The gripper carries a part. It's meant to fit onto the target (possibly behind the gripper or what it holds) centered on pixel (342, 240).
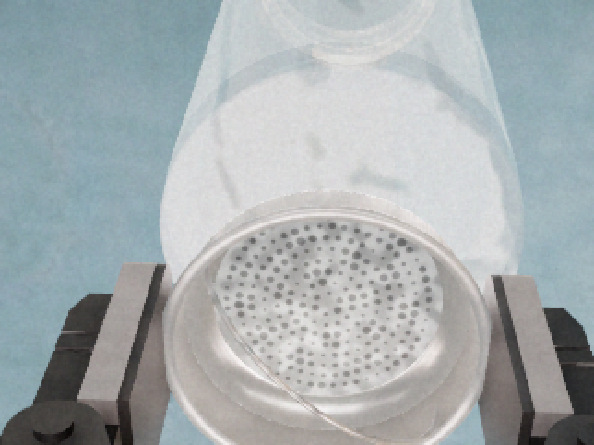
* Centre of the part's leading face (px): (328, 303)
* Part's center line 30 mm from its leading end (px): (325, 416)
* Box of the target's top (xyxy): [160, 63, 524, 385]
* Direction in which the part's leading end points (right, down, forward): [-0.01, -0.57, 0.82]
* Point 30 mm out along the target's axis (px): (340, 335)
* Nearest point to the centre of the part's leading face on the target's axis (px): (340, 301)
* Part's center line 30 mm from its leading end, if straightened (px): (323, 418)
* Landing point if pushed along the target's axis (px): (330, 242)
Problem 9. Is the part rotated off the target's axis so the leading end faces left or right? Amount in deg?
Left, 1°
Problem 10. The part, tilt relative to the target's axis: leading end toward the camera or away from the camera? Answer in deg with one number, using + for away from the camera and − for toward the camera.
0
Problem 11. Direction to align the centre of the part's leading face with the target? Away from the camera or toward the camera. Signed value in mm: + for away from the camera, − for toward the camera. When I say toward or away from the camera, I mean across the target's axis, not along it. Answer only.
0
